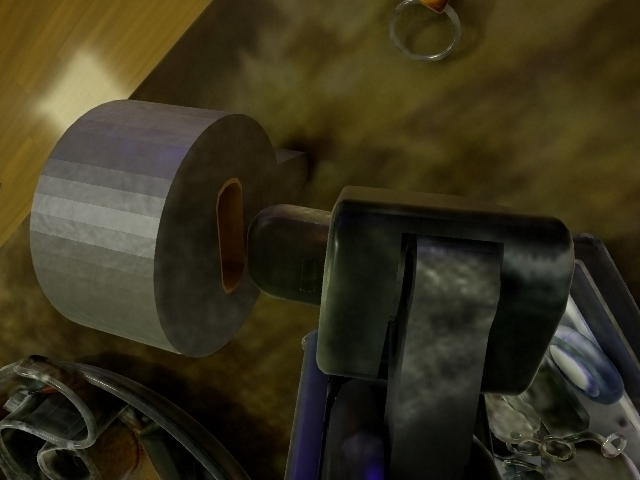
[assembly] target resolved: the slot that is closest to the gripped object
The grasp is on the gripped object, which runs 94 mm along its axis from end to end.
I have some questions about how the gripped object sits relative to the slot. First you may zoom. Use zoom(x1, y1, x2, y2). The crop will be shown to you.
zoom(190, 130, 400, 340)
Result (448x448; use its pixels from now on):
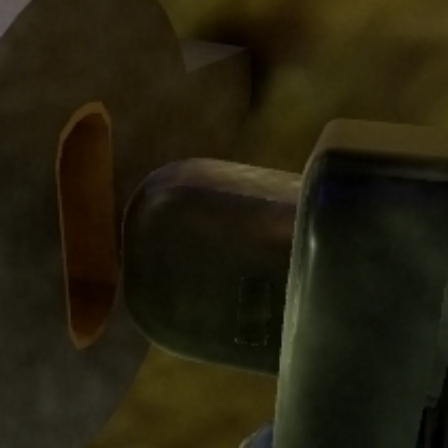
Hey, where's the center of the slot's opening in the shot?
(90, 230)
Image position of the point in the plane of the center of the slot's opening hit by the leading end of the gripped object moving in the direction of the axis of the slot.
(107, 244)
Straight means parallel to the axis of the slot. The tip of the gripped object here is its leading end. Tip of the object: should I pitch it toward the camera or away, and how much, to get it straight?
Away, 8°
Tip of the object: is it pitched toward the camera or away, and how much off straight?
Toward, 8°
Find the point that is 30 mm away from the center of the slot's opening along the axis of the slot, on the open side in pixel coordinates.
(264, 266)
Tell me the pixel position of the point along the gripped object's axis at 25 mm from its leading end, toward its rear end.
(269, 275)
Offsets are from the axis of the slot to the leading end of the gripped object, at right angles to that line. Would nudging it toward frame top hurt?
No
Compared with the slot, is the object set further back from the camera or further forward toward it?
Further back
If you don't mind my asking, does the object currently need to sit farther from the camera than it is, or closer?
closer
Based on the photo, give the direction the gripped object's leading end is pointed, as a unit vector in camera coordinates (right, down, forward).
[-0.97, -0.18, 0.14]
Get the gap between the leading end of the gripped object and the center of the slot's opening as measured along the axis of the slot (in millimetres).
3.1 mm
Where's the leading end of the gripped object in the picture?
(124, 248)
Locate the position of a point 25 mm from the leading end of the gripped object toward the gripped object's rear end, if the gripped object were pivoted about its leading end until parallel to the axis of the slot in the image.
(263, 278)
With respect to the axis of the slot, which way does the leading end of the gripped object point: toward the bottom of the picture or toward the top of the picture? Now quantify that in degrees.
Down, 1 deg
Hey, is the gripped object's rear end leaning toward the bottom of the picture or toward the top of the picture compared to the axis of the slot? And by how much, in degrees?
Up, 1 deg
